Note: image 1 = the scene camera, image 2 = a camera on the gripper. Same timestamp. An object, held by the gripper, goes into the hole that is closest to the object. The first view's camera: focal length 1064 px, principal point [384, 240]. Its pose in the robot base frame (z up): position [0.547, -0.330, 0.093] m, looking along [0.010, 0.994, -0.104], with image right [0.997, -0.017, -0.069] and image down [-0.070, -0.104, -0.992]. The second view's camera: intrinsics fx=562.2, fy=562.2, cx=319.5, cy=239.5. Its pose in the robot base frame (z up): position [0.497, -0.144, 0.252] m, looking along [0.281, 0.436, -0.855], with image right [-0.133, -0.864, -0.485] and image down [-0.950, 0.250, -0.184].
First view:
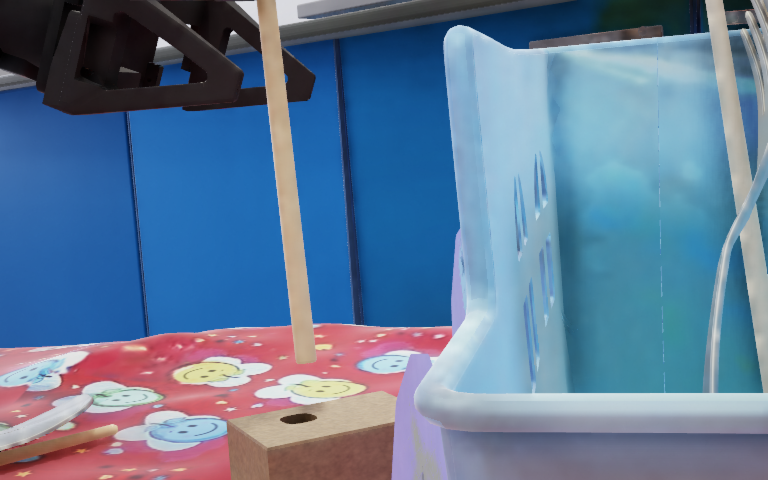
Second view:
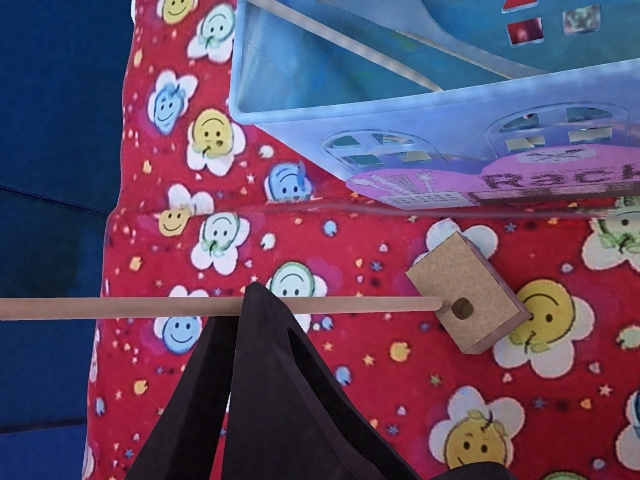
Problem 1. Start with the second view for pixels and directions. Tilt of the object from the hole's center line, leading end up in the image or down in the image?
Up

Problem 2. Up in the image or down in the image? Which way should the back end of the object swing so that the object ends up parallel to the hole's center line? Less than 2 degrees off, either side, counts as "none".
Up

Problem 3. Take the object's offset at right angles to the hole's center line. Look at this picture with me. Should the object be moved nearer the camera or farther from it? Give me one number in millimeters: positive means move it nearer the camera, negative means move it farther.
+7 mm

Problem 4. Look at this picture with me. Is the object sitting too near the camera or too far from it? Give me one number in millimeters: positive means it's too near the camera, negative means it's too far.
-7 mm

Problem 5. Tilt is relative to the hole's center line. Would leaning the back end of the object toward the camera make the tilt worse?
No

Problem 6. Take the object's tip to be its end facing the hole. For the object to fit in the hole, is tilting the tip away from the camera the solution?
Yes
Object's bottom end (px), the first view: [306, 363]
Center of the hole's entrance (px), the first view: [298, 418]
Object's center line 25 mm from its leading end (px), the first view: [294, 258]
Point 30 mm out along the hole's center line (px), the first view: [288, 290]
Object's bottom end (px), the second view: [437, 303]
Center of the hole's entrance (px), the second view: [462, 308]
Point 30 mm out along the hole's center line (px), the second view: [439, 301]
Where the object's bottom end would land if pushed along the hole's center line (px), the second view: [445, 306]
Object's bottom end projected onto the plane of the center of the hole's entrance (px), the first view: [310, 410]

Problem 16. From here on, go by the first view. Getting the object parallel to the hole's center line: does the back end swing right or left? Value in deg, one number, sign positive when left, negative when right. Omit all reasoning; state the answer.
-2
